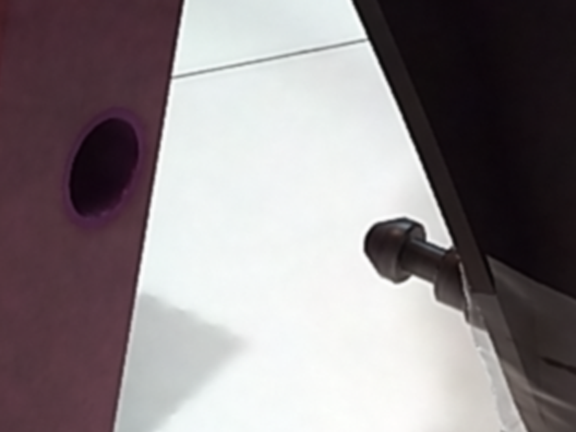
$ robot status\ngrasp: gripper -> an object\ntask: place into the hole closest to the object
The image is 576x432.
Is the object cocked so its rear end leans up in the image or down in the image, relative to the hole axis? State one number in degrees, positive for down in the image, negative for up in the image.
1

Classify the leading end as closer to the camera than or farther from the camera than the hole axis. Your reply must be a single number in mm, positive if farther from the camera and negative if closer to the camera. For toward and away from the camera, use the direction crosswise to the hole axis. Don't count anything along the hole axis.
2.5

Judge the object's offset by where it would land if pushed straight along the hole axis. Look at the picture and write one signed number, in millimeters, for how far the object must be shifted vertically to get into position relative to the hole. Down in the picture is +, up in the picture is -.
+3.5 mm

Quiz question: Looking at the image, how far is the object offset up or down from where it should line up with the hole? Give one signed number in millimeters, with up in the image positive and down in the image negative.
+3.5 mm
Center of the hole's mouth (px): [104, 168]
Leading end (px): [370, 237]
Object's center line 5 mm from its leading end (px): [416, 257]
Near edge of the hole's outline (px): [74, 157]
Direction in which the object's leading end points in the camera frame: [-0.86, -0.39, 0.33]
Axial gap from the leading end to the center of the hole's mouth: 27.5 mm
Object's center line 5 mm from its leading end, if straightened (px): [417, 256]
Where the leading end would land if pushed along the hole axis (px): [131, 140]
